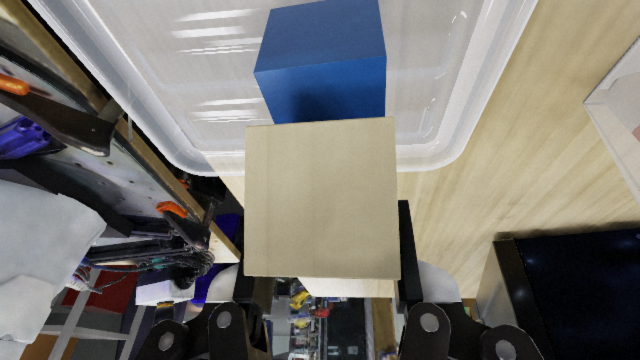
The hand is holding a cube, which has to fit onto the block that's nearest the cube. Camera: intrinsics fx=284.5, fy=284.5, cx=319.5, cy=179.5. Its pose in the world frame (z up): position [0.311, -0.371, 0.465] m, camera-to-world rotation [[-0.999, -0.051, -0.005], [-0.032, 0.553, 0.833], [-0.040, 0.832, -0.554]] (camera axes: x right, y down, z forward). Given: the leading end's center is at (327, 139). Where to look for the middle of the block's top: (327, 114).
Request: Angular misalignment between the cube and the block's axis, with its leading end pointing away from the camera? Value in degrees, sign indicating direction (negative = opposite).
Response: -28.2
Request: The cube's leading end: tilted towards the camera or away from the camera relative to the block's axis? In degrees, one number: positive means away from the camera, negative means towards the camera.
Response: -28.2
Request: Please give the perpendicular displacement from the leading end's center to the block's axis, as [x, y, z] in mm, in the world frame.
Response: [0.6, 1.5, 0.0]
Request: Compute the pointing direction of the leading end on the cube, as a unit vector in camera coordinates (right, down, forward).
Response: [-0.02, -1.00, 0.10]
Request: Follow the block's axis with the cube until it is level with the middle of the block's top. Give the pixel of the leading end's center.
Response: (328, 112)
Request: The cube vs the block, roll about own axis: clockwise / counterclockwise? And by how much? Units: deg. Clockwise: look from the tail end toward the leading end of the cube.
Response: counterclockwise, 0.2°
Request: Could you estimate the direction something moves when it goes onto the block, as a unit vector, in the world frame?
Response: [0.00, 0.00, -1.00]
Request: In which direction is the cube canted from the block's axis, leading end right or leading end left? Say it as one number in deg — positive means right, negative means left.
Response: -3.0
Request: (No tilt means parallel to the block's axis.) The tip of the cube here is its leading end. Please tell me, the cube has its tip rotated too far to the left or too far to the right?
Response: Too far to the left.
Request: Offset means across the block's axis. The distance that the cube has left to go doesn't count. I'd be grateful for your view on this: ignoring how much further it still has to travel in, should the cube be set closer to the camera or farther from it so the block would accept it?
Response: farther
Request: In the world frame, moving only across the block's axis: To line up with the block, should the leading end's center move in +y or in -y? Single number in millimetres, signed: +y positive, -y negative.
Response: +1.5
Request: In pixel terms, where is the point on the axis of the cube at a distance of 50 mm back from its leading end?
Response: (330, 260)
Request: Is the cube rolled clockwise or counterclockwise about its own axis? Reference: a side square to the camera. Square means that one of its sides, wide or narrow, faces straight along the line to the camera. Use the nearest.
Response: counterclockwise
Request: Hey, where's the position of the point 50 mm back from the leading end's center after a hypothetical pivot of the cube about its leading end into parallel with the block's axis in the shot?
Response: (323, 255)
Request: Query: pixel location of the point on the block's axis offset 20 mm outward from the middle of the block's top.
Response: (325, 148)
